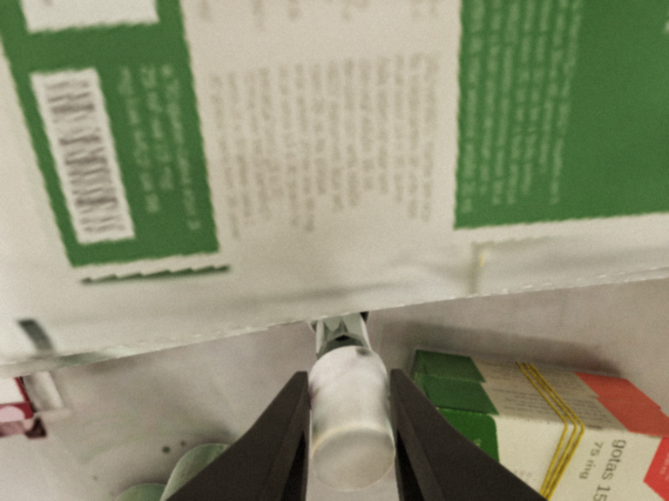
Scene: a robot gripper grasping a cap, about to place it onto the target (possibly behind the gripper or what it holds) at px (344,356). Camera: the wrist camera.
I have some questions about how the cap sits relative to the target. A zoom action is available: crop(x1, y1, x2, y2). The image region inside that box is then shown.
crop(200, 240, 450, 490)
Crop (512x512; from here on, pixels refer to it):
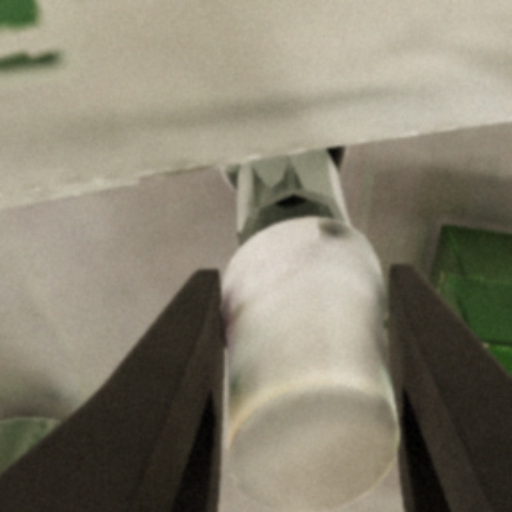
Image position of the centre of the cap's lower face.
(300, 281)
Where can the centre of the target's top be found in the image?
(295, 238)
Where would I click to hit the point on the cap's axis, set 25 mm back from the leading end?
(310, 420)
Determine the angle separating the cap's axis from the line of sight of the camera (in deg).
35°
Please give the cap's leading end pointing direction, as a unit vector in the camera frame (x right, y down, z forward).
[-0.02, -0.32, 0.95]
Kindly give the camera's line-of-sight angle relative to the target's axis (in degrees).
30°
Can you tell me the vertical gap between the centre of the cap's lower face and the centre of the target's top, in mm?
15.0 mm
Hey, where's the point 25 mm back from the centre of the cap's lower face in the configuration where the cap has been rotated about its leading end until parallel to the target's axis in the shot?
(313, 411)
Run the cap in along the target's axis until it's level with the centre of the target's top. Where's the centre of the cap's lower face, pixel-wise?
(295, 226)
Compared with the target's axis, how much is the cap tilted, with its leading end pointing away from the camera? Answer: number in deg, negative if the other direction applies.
-3
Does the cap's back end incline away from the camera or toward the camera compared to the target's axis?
Away
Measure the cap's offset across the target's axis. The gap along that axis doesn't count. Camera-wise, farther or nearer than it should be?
Nearer
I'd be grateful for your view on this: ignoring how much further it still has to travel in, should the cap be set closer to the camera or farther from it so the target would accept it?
farther
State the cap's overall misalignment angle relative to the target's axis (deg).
3°
